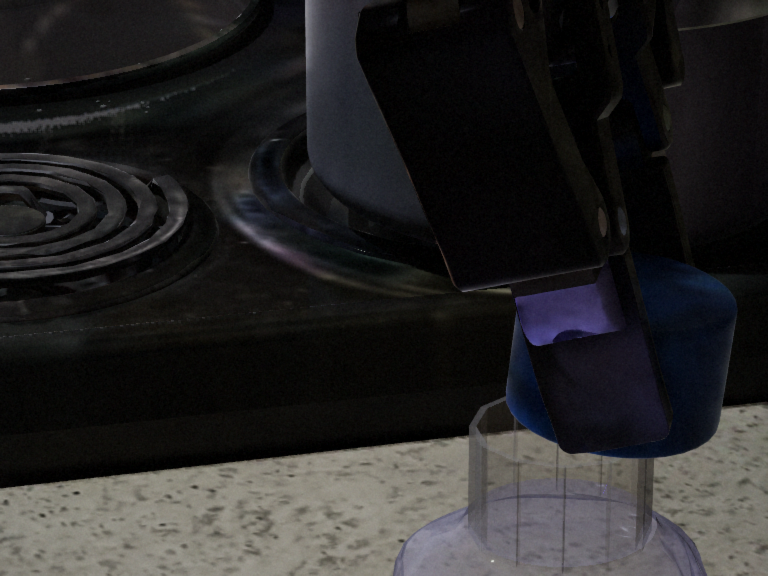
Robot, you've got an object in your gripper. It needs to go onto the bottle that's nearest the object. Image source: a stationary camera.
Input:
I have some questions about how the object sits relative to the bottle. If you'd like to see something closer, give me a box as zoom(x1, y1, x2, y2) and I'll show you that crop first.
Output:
zoom(308, 116, 768, 576)
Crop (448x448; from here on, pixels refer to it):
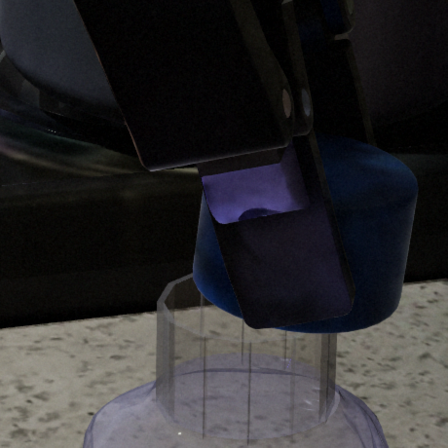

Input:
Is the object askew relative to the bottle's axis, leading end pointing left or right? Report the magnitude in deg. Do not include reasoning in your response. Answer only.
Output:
left, 6 deg

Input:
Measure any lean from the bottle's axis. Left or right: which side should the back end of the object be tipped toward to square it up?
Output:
Left

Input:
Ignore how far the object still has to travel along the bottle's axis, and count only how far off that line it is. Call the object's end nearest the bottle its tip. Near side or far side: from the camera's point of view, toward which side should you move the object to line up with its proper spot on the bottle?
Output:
Near side

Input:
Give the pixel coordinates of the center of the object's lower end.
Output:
(295,290)

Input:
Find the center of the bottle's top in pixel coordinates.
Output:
(247,303)

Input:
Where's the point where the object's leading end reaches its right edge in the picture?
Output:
(399,303)

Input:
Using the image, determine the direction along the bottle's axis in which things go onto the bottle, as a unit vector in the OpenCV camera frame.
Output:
[0.00, 0.92, 0.39]

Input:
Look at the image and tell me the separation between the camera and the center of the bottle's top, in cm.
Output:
59.0 cm

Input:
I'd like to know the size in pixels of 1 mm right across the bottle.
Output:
5.0

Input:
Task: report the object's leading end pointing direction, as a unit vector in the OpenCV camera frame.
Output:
[-0.10, 0.92, 0.39]

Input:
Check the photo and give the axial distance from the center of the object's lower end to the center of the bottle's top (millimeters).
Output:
2.6 mm
